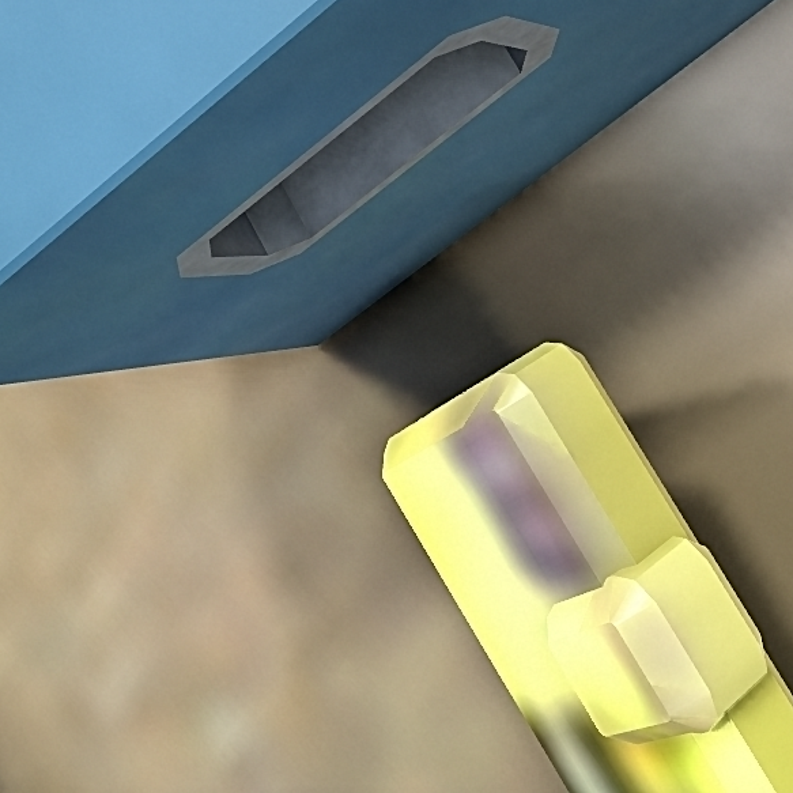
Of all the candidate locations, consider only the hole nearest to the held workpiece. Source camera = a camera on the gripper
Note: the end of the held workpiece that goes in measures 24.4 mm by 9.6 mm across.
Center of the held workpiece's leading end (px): (463, 392)
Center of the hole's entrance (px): (368, 154)
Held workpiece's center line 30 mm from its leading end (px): (661, 720)
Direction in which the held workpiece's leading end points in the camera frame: [-0.53, -0.84, 0.12]
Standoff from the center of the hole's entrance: 17.9 mm
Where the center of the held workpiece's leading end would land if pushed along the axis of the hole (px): (360, 209)
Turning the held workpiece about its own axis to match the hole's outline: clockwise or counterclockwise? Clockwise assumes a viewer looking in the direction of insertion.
Clockwise
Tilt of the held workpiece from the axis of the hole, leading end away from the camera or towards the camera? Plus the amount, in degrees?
Towards, 11°
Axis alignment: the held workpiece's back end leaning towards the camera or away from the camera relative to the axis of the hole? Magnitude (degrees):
Away, 11°
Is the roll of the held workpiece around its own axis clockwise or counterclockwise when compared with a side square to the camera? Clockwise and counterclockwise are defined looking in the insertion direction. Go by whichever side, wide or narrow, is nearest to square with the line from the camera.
Clockwise
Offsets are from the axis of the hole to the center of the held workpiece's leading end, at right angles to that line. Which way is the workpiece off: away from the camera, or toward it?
away
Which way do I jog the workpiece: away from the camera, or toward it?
toward
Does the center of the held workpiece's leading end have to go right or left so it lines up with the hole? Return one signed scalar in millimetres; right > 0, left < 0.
2.7
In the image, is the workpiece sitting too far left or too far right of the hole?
Left
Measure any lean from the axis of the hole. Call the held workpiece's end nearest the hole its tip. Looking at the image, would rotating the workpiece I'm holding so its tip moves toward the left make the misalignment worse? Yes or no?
Yes
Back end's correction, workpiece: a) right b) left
b
